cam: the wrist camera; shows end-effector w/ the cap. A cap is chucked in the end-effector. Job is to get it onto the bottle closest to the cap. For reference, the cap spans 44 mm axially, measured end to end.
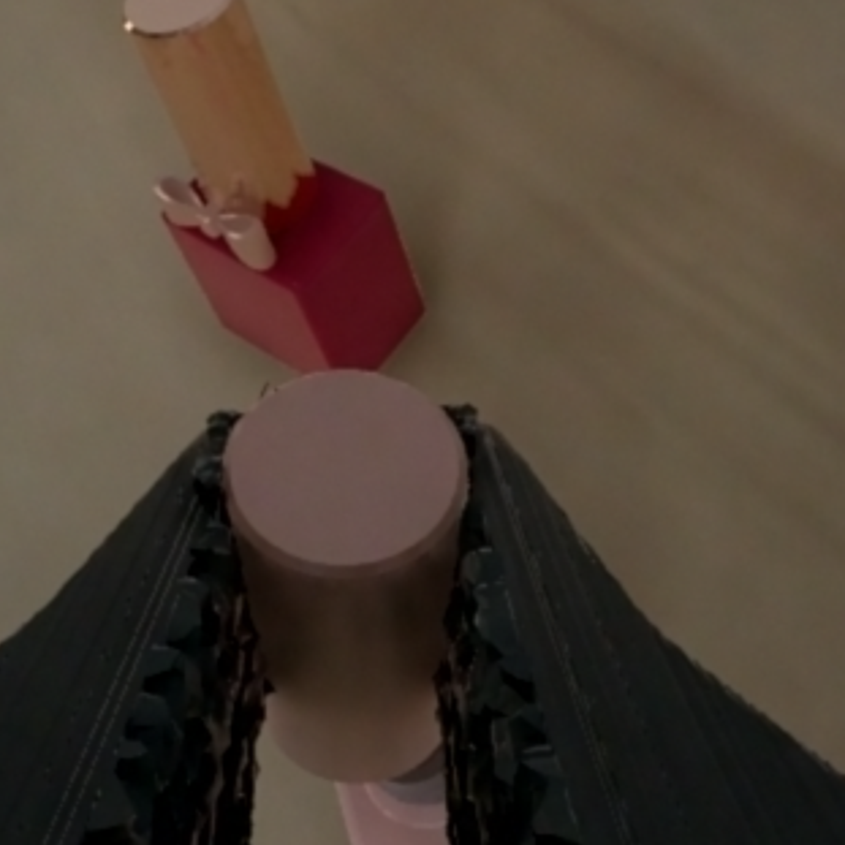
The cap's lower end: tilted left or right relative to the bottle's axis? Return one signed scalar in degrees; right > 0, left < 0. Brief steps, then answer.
Lower end at [357, 696]
30 mm back along its center line: [349, 560]
If it were straight, that would be at [253, 572]
The difference has a component of 92.3 px right
At about 13.61 px/mm, that's 92.3 / 13.61 = 6.8 mm
Its upper end leans asin(6.8 / 30) = 13° that way, so its lower end points left
=> -13
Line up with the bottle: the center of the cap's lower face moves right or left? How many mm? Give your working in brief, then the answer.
Lower end at [357, 696], bottle at [408, 738]
Gap along the axis ≈ 13.0 mm
Pushed straight on, it lands at [389, 734]
Its miss has a component of 19.2 px left
Scale that way ≈ 9.95 px/mm
Offset = 19.2 / 9.95 = 1.9 mm
=> 1.9 mm right
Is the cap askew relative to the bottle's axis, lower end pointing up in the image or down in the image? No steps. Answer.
down
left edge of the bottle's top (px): [357, 740]
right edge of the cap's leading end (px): [453, 697]
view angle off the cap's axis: 19 degrees
